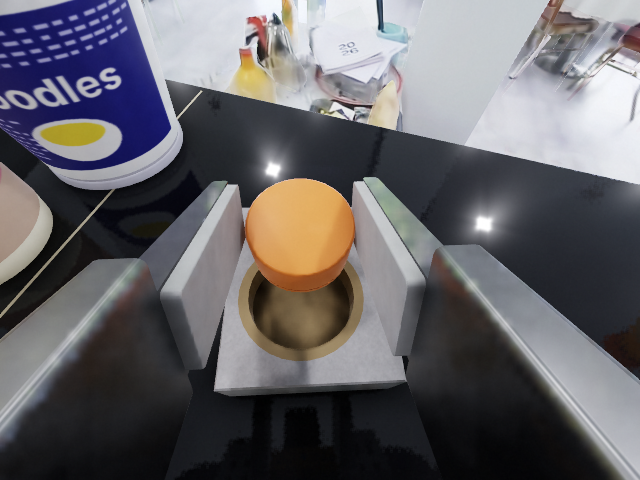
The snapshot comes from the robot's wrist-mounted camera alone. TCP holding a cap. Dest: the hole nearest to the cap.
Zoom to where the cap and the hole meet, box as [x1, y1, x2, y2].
[170, 130, 400, 360]
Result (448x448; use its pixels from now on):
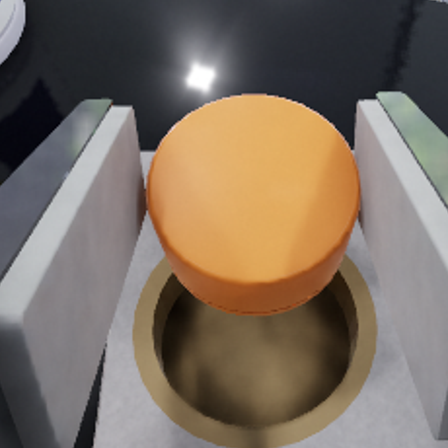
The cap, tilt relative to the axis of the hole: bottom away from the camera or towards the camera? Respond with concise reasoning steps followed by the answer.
If it were straight, the cap would be seen about 31° from end-on
It's seen about 22° from end-on
Its upper end leans 31 - 22 = 9° towards the camera, so its bottom points away from the camera
So: Away
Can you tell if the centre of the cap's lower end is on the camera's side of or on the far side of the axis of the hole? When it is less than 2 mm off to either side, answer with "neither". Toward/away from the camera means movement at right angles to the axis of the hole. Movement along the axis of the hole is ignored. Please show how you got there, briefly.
Bottom at [256, 226], hole at [256, 320]
Gap along the axis ≈ 12.3 mm
Pushed straight in, it lands at [256, 258]
Its miss has a component of 61.8 px away from the camera
Scale that way ≈ 4.88 px/mm
Offset = 61.8 / 4.88 = 12.7 mm
So: Far side
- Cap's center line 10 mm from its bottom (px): [255, 202]
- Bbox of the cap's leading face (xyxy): [163, 146, 346, 316]
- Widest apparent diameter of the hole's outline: 206 px
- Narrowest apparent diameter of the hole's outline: 194 px
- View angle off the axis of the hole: 21°
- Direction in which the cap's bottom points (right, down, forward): [-0.05, 0.40, 0.92]
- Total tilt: 8°
